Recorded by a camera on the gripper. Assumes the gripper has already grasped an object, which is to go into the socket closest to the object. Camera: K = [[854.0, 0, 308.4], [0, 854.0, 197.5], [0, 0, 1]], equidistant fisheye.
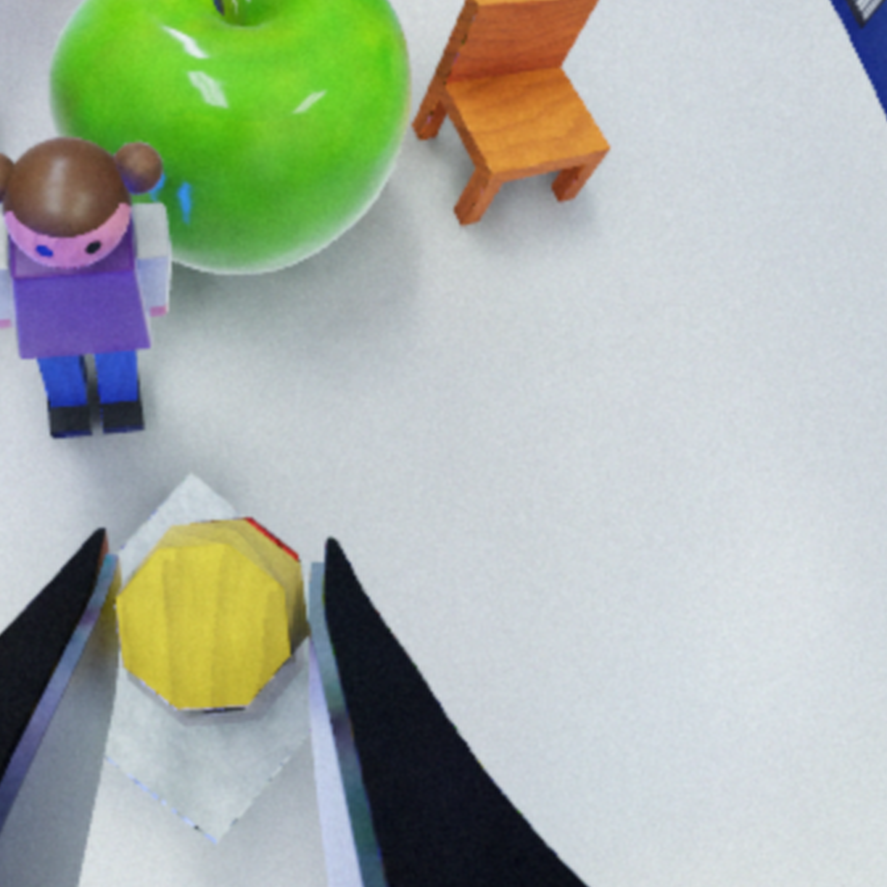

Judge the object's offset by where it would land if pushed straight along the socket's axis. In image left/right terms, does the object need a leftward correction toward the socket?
Yes

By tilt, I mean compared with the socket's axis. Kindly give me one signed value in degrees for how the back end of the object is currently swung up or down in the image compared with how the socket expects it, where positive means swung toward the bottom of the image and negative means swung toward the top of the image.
+14°

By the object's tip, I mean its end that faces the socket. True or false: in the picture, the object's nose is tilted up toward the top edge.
True

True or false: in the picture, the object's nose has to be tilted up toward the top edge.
False

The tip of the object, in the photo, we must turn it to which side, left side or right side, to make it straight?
left

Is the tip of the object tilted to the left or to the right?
The tip is tilted to the right.

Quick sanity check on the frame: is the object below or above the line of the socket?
Above
